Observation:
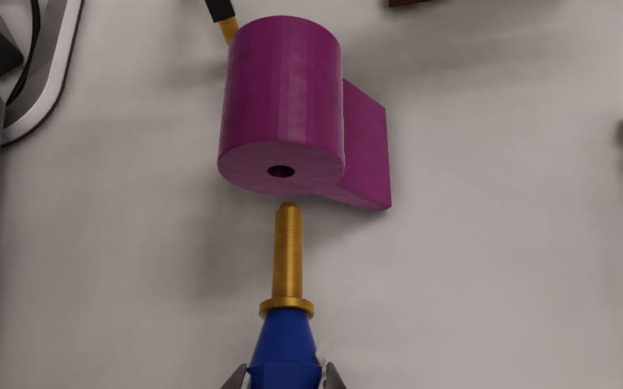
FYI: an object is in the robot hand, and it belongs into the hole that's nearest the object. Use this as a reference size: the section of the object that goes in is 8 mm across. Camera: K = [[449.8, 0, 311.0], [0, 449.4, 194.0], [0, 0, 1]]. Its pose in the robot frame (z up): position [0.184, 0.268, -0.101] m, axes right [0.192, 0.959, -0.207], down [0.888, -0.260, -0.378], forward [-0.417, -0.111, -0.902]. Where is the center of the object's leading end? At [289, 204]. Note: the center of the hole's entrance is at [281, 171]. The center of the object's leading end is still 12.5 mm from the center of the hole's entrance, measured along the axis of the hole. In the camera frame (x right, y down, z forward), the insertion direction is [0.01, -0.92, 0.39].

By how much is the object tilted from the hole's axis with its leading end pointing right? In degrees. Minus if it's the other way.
0
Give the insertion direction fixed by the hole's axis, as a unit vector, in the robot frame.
[-0.98, 0.20, 0.00]
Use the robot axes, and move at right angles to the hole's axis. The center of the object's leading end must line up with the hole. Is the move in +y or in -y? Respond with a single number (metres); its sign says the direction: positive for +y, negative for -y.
-0.0036
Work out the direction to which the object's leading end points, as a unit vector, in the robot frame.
[-0.97, 0.15, -0.18]
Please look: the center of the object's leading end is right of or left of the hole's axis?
Right
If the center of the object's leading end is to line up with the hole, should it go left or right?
Left
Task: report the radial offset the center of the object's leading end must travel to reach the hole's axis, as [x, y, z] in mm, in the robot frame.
[-0.8, -3.6, -3.0]
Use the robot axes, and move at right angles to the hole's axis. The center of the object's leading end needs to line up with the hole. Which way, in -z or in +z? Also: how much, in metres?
0.0030 m -z
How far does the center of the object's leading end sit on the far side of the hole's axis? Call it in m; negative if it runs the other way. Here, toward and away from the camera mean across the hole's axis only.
-0.0039
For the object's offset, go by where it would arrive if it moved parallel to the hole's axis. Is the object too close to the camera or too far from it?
Too close
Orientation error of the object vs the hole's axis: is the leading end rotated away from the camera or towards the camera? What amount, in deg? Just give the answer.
11° away
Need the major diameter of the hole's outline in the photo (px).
28
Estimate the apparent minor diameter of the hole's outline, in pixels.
12
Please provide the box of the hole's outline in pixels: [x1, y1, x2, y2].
[267, 165, 295, 177]
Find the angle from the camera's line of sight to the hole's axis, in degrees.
65
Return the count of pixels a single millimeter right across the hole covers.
3.2
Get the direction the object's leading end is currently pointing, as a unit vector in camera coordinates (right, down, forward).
[-0.01, -0.83, 0.55]
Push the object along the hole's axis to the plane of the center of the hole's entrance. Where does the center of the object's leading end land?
[290, 166]
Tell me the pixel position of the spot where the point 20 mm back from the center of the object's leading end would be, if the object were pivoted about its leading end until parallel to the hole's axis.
[287, 272]
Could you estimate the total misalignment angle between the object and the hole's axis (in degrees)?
11
